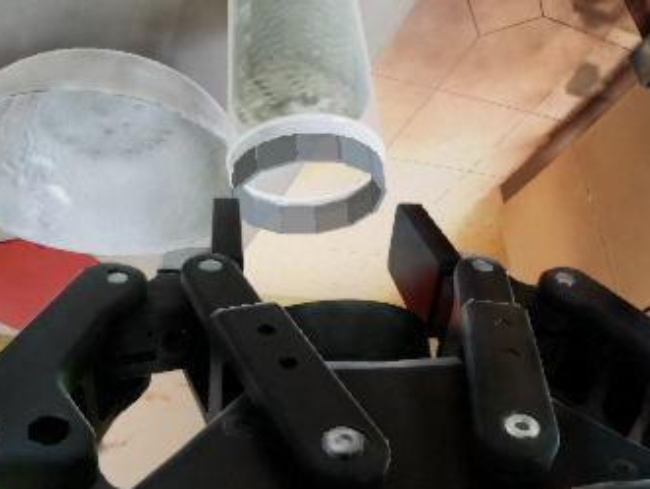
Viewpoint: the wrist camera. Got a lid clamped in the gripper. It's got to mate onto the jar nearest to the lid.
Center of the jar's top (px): (308,200)
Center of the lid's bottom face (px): (326,345)
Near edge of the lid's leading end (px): (324,299)
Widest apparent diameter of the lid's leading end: 202 px
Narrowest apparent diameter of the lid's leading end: 80 px
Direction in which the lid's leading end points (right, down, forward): [0.01, -0.77, 0.63]
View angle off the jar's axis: 61°
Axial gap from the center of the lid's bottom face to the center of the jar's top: 43.9 mm
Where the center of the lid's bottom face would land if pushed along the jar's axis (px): (316,192)
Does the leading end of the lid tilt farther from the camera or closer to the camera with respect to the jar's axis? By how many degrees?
7° farther
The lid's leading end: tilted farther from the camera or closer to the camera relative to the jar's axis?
Farther
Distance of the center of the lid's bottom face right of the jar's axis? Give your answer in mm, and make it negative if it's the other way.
+2.3
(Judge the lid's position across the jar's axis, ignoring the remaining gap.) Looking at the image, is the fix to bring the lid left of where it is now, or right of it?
The fix is to bring it left.
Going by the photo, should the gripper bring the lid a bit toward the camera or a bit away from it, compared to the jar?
A bit away from the camera, 4.6 mm.
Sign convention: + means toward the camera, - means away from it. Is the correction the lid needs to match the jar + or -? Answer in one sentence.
The correction is -.
